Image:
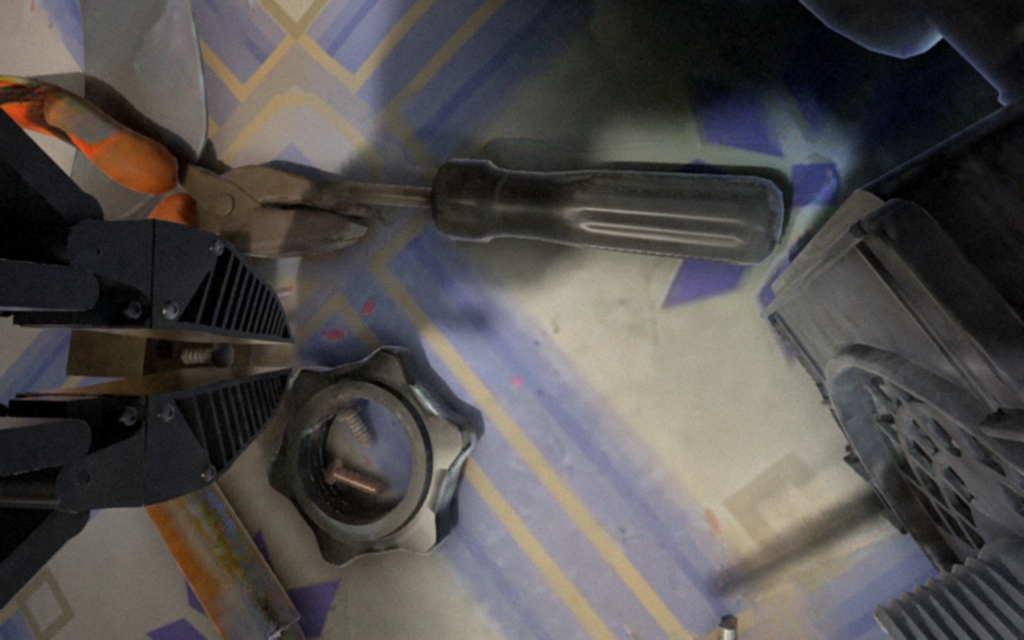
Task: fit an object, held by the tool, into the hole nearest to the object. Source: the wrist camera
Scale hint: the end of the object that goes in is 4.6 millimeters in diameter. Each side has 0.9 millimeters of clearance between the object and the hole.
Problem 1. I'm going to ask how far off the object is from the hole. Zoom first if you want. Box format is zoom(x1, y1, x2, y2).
zoom(150, 320, 250, 420)
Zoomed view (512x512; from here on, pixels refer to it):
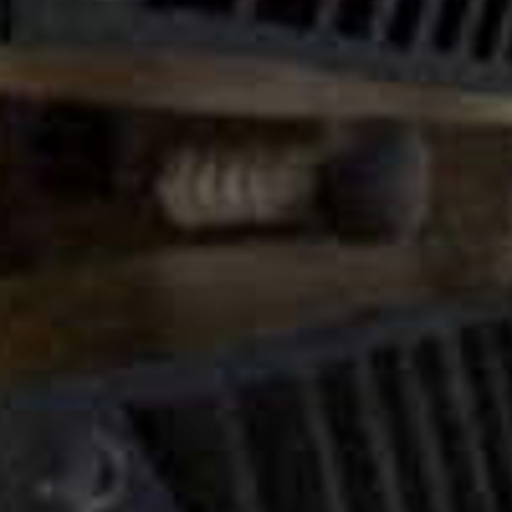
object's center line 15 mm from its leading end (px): (385,176)
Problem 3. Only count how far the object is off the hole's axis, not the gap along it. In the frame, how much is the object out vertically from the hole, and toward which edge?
2.0 mm, toward the bottom edge
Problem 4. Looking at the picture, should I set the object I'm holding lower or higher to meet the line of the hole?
higher
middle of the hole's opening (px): (78,151)
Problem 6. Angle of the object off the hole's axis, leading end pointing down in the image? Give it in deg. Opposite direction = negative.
3
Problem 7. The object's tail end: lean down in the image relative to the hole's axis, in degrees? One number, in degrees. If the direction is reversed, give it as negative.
-3
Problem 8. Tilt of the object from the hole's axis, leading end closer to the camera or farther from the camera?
closer
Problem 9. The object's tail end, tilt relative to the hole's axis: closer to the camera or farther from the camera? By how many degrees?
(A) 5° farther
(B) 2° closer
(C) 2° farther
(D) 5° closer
A
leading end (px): (159,187)
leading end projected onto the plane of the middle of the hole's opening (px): (146,187)
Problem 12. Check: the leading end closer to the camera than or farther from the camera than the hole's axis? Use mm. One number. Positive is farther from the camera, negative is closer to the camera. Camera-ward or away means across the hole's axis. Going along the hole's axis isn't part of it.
4.9
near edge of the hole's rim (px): (30,149)
